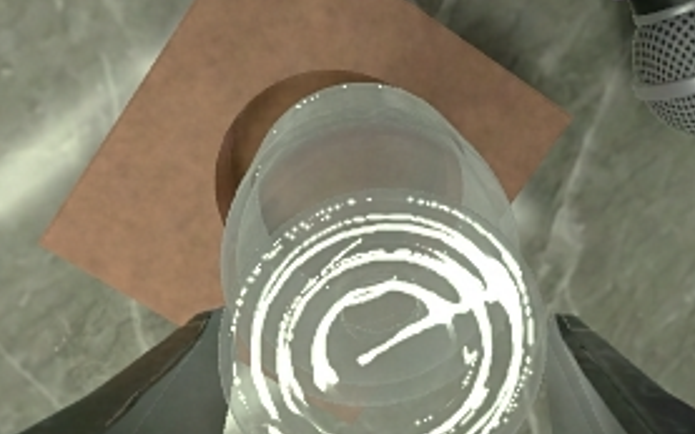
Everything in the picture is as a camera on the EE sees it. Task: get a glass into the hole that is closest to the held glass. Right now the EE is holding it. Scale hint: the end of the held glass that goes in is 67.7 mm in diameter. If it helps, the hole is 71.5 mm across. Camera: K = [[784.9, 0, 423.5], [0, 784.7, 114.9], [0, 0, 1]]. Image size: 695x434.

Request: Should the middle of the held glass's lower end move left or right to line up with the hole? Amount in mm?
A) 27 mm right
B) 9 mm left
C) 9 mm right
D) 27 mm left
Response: B
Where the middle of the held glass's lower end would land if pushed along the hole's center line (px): [362, 189]
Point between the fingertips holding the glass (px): [386, 295]
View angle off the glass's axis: 14°
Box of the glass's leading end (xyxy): [250, 82, 470, 296]
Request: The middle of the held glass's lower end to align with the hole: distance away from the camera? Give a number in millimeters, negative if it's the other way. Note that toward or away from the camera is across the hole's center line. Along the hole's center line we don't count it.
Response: -1
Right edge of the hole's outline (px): [447, 191]
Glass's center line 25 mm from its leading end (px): [365, 212]
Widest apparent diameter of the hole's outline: 233 px
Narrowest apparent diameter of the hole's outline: 223 px
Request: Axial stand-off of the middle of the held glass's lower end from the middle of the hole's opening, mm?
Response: Can't tell exactly at this size: roughly 0 to 23 mm. A closer look would help.
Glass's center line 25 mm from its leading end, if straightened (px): [362, 215]
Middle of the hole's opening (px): [332, 184]
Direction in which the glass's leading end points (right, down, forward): [-0.11, -0.14, 0.98]
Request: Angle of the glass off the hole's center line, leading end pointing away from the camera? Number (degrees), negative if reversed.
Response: 2
